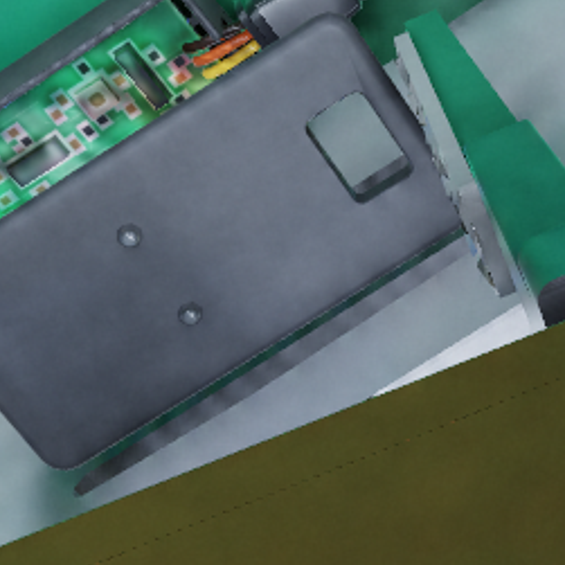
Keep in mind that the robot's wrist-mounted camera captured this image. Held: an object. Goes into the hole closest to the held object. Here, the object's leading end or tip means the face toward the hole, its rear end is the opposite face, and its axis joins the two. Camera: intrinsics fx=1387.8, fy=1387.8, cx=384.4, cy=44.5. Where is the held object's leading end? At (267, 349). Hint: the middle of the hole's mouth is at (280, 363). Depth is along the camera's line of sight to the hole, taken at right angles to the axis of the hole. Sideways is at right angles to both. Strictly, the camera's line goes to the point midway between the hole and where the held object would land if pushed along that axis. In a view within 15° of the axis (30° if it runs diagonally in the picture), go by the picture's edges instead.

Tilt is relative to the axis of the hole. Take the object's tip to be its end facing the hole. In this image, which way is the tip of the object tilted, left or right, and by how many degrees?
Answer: Left, 3 degrees
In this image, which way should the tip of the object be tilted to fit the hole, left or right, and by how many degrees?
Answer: Right, 3 degrees
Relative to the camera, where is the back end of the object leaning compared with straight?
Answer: Away from the camera
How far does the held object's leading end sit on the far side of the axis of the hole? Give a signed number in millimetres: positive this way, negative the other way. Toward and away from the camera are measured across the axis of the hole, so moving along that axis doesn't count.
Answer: +1
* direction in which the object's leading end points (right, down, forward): [0.53, 0.79, 0.30]
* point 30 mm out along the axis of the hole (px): (144, 208)
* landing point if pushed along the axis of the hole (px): (279, 362)
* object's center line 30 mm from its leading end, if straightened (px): (130, 192)
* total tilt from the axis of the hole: 6 degrees
